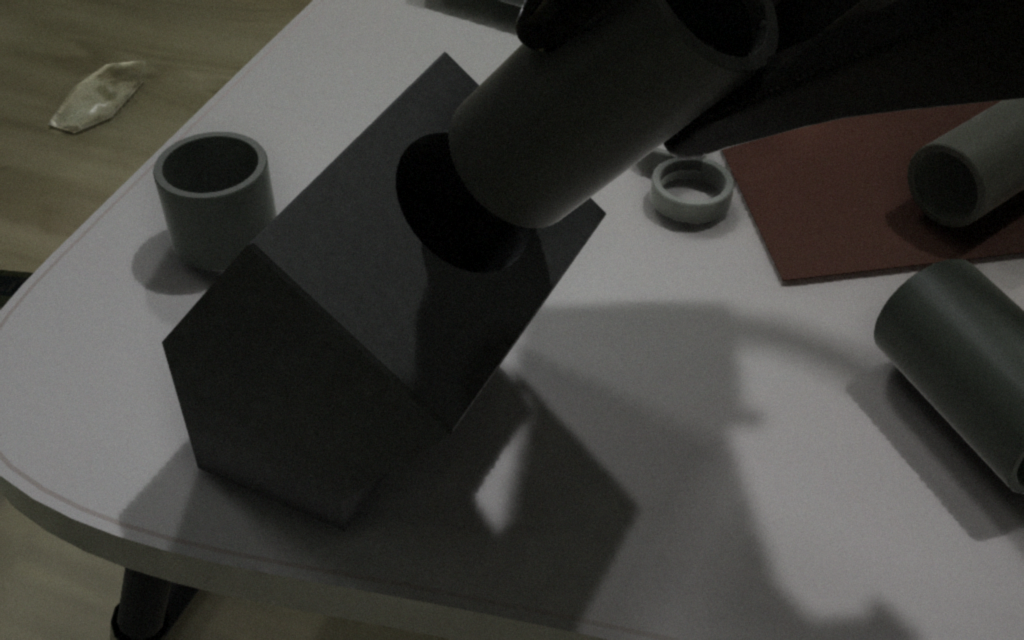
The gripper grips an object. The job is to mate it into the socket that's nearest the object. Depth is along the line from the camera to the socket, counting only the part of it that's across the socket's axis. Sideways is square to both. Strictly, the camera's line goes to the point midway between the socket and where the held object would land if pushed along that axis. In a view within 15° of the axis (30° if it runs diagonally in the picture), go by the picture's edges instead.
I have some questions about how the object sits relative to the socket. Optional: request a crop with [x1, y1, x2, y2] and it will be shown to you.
[270, 0, 760, 490]
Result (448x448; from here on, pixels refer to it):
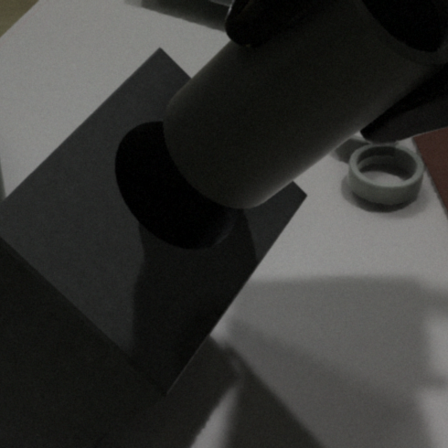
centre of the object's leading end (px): (221, 146)
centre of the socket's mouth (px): (178, 184)
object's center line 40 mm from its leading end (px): (360, 28)
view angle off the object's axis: 46 degrees
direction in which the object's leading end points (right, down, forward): [-0.55, 0.37, 0.75]

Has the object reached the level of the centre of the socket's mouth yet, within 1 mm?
no
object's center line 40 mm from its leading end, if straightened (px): (358, 26)
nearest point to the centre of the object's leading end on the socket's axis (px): (214, 152)
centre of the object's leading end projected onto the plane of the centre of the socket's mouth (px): (185, 178)

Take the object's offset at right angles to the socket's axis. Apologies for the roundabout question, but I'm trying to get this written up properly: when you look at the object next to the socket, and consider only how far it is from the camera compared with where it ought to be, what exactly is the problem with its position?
It's too far from the camera

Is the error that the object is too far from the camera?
Yes

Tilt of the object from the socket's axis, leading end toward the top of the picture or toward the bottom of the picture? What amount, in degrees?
up, 1 degree
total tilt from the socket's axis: 1 degree
